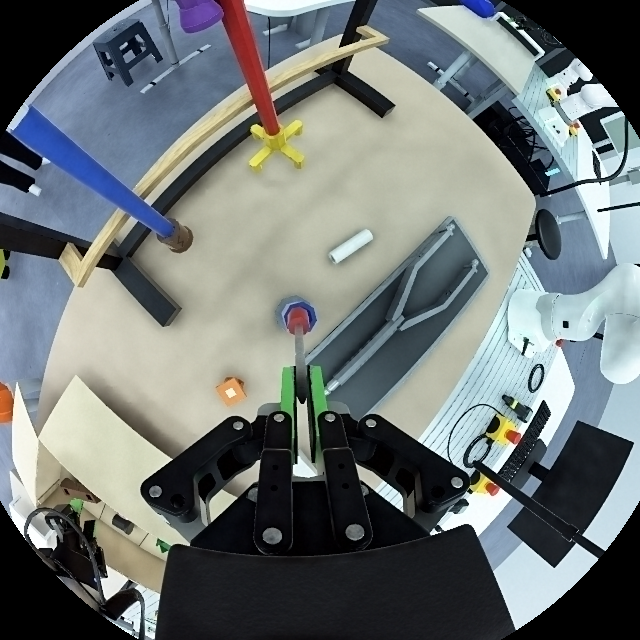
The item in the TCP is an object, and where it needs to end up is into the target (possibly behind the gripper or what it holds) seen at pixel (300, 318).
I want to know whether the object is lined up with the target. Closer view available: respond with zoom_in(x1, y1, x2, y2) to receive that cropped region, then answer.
zoom_in(240, 270, 340, 370)
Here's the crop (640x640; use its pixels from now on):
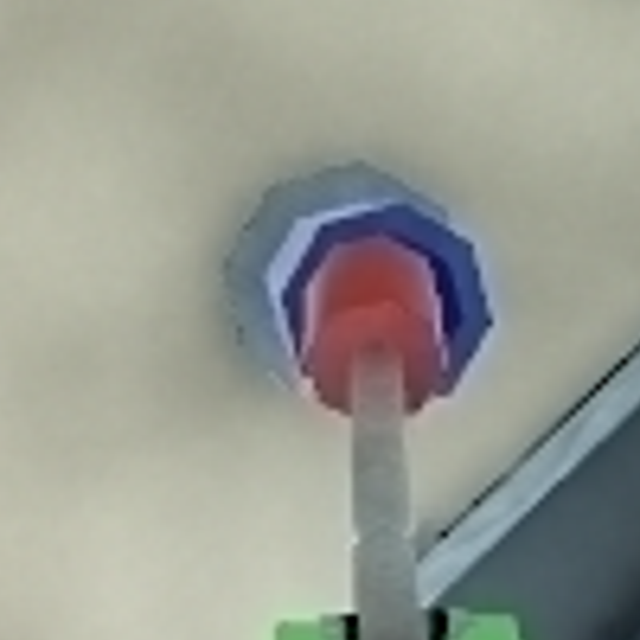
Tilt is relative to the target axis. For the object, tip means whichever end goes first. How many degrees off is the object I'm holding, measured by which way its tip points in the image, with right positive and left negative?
4°
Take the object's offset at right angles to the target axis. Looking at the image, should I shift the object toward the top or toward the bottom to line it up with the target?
Shift it toward the bottom of the image.
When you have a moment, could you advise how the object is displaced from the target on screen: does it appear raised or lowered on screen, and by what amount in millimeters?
Raised, 2 mm
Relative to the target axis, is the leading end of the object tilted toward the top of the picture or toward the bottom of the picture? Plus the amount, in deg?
Up, 23°
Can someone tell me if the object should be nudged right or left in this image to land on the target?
It should be nudged right.
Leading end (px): (373, 294)
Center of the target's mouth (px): (387, 309)
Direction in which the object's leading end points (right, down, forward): [-0.09, -0.46, 0.88]
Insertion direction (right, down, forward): [-0.18, -0.07, 0.98]
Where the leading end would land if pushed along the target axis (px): (369, 292)
